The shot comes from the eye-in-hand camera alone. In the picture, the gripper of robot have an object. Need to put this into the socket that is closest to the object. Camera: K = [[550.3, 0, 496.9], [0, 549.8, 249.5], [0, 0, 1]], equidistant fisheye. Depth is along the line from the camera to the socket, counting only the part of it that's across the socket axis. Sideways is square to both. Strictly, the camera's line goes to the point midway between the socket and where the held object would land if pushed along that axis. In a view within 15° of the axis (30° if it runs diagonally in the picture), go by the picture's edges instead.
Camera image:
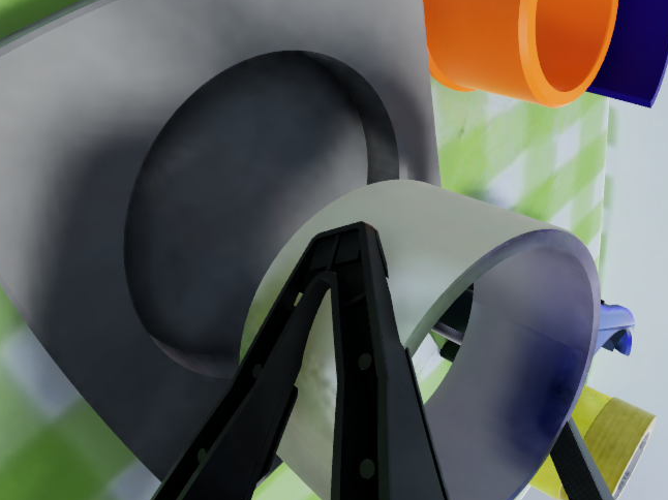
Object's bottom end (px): [379, 333]
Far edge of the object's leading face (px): [456, 370]
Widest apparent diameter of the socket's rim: 343 px
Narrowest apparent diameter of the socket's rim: 255 px
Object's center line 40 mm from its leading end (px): [492, 402]
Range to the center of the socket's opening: 14.5 cm
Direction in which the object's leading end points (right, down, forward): [-0.77, -0.30, 0.57]
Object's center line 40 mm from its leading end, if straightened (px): [503, 402]
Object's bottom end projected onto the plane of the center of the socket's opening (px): [320, 298]
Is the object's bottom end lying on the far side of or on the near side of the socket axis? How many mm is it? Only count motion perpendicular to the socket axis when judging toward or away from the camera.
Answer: Far side, 27.3 mm
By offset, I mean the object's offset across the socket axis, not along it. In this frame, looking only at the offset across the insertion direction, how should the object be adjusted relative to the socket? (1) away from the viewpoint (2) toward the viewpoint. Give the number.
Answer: 2
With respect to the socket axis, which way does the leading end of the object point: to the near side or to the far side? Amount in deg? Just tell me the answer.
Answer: Far side, 8°
